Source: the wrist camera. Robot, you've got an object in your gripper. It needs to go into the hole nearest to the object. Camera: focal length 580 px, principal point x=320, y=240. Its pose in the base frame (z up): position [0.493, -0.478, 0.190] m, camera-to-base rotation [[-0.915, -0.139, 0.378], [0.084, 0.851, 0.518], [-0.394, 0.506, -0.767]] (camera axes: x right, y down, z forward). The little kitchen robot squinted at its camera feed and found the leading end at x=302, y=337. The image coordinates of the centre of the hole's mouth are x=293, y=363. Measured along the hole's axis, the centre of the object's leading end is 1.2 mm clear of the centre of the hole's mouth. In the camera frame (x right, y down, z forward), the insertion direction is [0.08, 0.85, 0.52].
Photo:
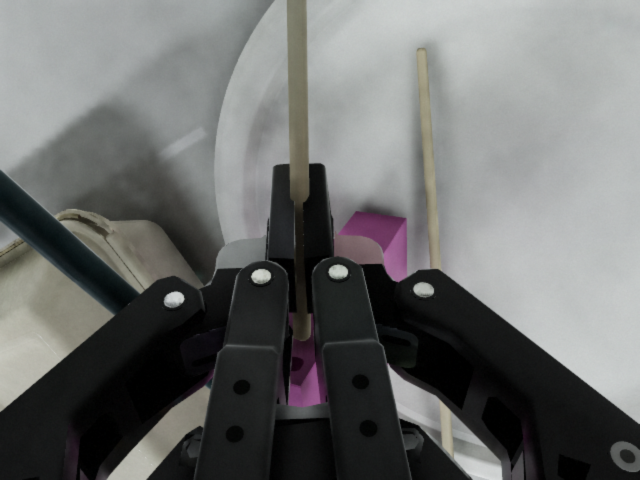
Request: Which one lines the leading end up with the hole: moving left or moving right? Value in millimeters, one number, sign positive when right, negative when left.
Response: -3.4
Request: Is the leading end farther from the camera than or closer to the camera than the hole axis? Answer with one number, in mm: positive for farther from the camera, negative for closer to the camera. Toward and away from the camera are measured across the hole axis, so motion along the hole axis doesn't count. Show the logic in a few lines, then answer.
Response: Leading end at x=302, y=337, hole at x=293, y=363
Gap along the axis ≈ 1.2 mm
Pushed straight in, it lands at x=302, y=340
Its miss has a component of 21.9 px farther from the camera
Scale that way ≈ 2.42 px/mm
Offset = 21.9 / 2.42 = 9.0 mm
=> +9.0
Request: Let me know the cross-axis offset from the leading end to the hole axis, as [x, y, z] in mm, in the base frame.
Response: [-1.7, 0.0, 9.5]
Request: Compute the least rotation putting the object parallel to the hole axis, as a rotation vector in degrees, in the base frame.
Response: [-12, 0, 0]
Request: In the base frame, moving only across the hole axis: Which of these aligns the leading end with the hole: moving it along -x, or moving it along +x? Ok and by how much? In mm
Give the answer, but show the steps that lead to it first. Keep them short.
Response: Move right ≈ -3.4 mm, along [-0.86, 0.00, -0.51]
Move farther from the camera ≈ -9.0 mm, along [0.51, 0.00, -0.86]
x: -3.4 × -0.86 + -9.0 × 0.51 = -1.7 mm
=> 1.7 mm -x
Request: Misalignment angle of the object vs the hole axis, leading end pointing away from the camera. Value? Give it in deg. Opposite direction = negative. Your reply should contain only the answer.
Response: -10
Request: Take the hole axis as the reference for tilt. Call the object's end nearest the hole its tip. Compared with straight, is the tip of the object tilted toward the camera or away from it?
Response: The tip is tilted 10° toward the camera.
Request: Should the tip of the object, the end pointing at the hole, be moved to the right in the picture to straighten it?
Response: Yes
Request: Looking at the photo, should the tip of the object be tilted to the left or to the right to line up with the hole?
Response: To the right.
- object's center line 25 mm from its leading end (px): x=300, y=256
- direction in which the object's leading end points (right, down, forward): [0.00, 0.94, 0.35]
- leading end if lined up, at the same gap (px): x=292, y=360
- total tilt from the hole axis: 12°
